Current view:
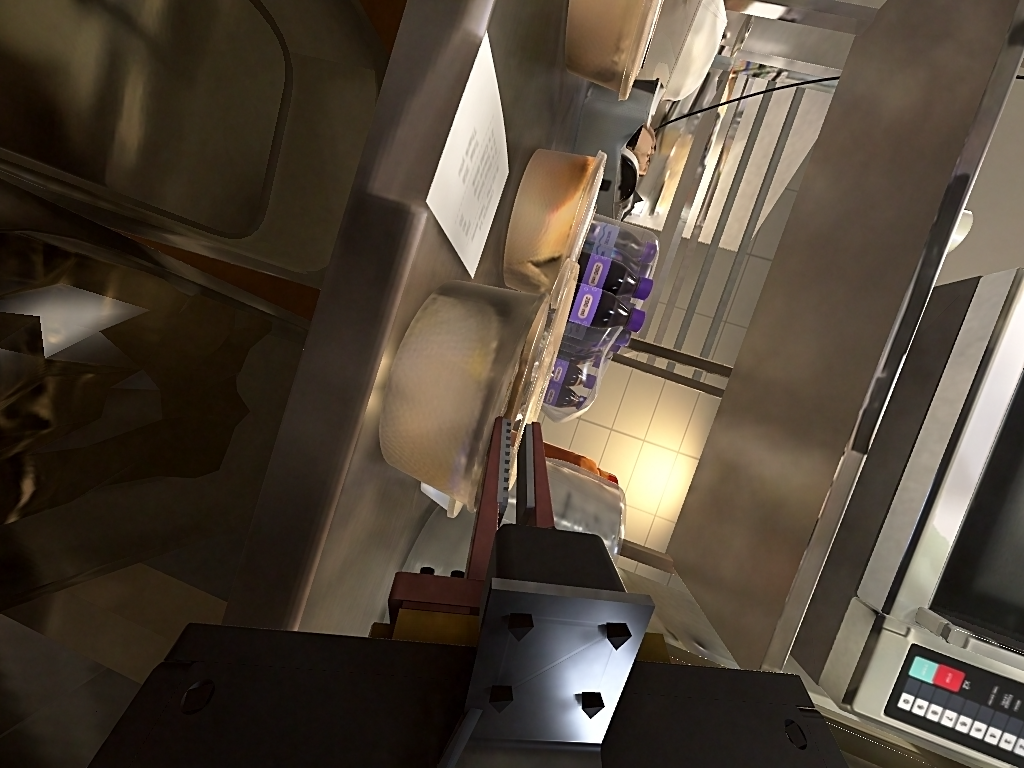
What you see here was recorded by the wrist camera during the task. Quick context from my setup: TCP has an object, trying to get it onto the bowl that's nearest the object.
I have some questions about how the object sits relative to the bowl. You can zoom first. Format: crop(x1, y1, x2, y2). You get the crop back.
crop(230, 70, 820, 660)
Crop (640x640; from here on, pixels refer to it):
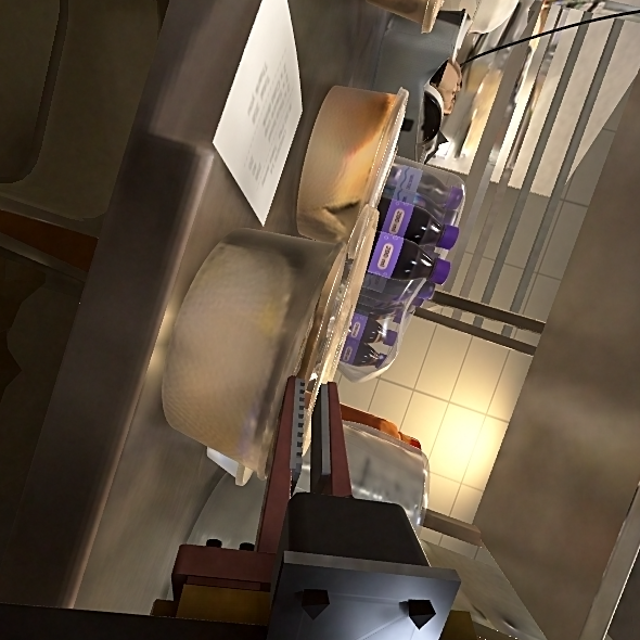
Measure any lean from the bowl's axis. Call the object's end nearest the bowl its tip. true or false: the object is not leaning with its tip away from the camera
false
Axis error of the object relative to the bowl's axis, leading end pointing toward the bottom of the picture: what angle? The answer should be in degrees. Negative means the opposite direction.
1
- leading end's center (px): [332, 332]
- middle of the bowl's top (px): [309, 360]
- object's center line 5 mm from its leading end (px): [340, 335]
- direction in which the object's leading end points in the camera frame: [-0.95, -0.29, 0.14]
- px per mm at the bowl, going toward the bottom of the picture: 1.6
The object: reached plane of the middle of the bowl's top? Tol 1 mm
no
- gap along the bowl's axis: 8 mm
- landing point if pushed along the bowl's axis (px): [320, 328]
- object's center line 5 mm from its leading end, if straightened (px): [340, 335]
